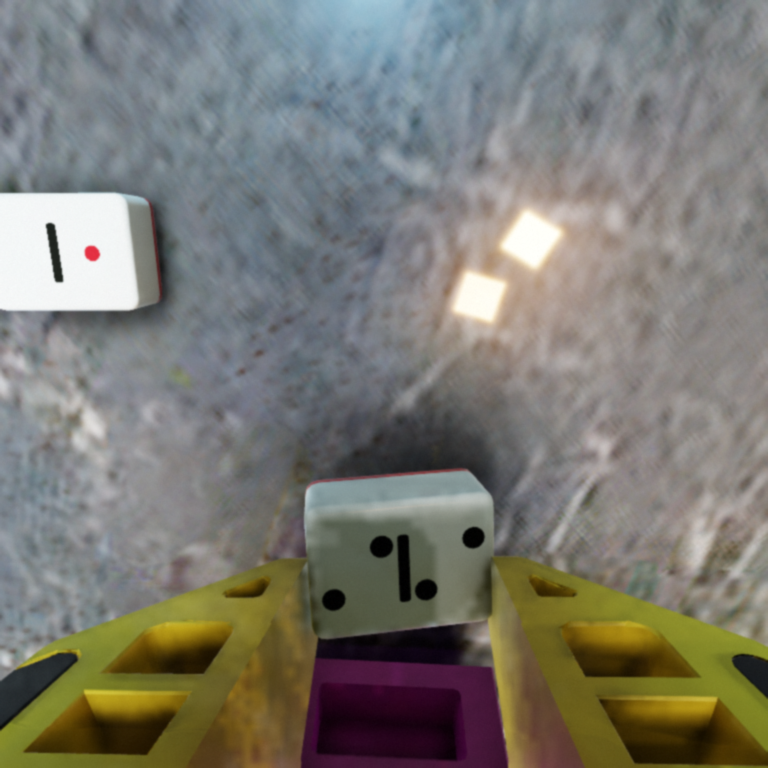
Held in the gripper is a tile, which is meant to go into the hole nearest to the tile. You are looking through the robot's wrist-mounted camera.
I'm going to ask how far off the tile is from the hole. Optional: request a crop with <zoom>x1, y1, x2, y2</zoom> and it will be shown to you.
<zoom>160, 348, 580, 768</zoom>
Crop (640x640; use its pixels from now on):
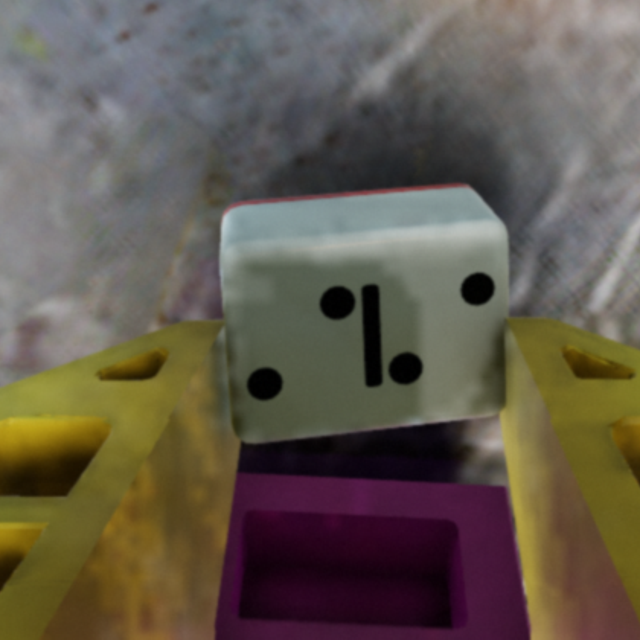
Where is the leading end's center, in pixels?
(365, 397)
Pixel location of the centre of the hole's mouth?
(349, 565)
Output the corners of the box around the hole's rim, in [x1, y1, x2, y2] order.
[228, 509, 469, 629]
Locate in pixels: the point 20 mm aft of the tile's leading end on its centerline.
(358, 225)
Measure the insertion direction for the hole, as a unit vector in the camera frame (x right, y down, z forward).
[-0.05, 0.89, 0.46]
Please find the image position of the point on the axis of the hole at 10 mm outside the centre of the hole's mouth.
(353, 518)
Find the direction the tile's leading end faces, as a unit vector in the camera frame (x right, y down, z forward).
[0.04, 0.98, 0.17]
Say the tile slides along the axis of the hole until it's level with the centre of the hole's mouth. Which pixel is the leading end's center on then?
(350, 580)
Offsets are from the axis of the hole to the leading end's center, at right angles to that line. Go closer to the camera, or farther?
Farther.
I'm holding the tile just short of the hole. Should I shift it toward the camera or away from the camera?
I should shift it away from the camera.
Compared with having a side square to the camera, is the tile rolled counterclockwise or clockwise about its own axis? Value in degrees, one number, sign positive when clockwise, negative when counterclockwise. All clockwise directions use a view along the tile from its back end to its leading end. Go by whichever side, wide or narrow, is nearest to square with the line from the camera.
-7.5
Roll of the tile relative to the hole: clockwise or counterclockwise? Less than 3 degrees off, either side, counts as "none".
counterclockwise
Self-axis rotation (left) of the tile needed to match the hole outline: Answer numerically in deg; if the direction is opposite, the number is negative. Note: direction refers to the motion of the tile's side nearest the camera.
8.4
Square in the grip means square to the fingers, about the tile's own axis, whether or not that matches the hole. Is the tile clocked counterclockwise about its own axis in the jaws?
yes
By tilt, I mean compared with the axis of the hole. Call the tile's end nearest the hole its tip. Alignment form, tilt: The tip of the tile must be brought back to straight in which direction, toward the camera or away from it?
The tip must be brought back 17.2° away from the camera.
